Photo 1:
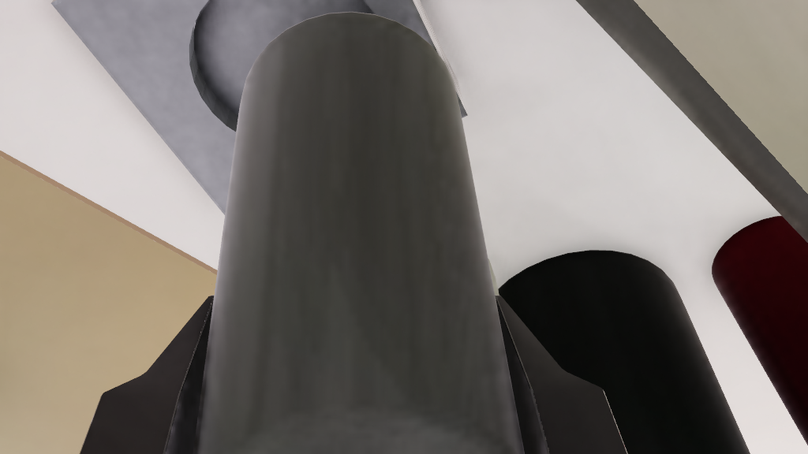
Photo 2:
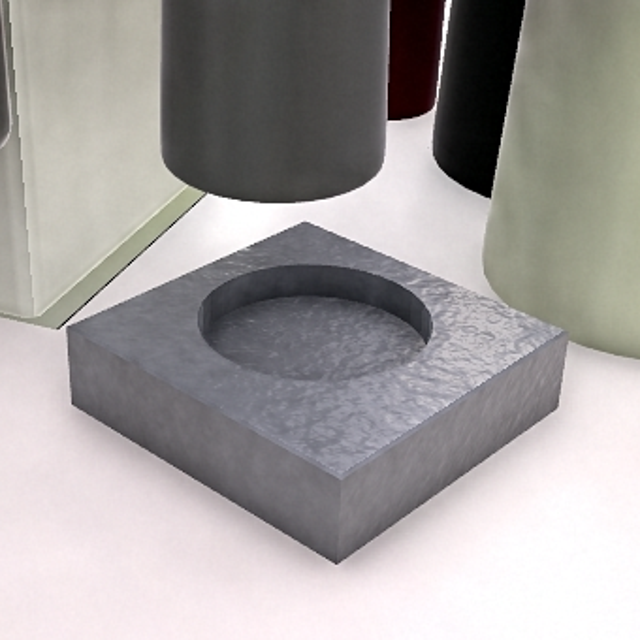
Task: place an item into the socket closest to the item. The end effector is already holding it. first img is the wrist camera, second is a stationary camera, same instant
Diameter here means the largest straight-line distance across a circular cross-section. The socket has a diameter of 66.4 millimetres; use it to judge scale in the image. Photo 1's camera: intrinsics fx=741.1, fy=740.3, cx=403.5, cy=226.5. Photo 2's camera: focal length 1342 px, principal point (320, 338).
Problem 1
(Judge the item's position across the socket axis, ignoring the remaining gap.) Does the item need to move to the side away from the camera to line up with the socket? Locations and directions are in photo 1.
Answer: Yes
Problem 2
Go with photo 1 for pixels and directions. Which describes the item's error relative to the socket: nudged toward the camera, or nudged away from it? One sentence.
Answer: It's nudged toward the camera.
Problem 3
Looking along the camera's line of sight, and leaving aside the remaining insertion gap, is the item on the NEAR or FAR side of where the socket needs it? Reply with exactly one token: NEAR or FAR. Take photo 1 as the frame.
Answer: NEAR
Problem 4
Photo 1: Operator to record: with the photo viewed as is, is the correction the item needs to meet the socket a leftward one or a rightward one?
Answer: Leftward
